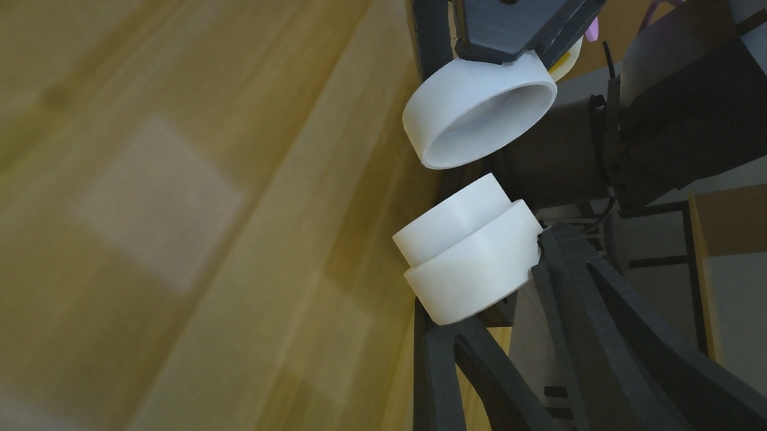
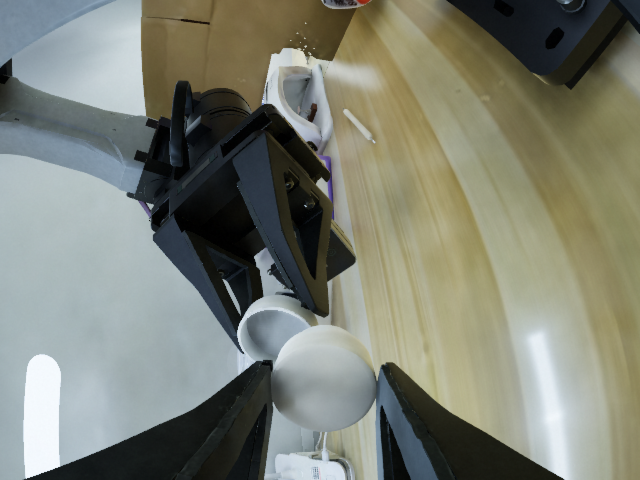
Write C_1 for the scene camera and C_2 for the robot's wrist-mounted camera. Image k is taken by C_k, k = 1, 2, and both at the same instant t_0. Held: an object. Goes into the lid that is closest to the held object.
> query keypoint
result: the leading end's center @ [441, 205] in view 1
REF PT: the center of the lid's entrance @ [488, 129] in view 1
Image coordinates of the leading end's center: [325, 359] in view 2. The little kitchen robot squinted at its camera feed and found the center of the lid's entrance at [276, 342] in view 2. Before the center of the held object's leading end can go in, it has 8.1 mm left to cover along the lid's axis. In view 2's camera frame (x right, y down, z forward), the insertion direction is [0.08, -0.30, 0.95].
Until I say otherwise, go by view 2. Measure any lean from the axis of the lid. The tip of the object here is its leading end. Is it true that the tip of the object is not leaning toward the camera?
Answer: Yes
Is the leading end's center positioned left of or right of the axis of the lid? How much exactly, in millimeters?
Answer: Right, 20.1 mm
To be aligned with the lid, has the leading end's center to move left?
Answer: Yes
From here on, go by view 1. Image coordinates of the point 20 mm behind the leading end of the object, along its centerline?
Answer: [486, 274]
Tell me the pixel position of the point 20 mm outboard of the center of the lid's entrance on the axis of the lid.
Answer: [531, 206]
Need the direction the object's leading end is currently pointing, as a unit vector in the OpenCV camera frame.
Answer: [-0.54, -0.84, 0.09]
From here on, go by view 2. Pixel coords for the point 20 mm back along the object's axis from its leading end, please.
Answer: [323, 386]
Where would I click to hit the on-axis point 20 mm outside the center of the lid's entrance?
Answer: [265, 374]
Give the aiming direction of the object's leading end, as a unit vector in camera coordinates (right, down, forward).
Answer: [0.05, -0.06, 1.00]
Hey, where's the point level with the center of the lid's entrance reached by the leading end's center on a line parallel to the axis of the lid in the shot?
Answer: [326, 347]
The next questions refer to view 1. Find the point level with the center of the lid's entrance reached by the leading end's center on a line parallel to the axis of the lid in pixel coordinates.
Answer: [427, 177]
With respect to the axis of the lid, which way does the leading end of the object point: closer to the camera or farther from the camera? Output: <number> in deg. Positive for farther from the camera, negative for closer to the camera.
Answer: -13
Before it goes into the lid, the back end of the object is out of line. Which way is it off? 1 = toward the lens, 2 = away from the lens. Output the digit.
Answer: 2
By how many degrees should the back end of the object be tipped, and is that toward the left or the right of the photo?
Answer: 6°, toward the left.
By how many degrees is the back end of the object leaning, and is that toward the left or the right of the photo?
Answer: 6°, toward the right.
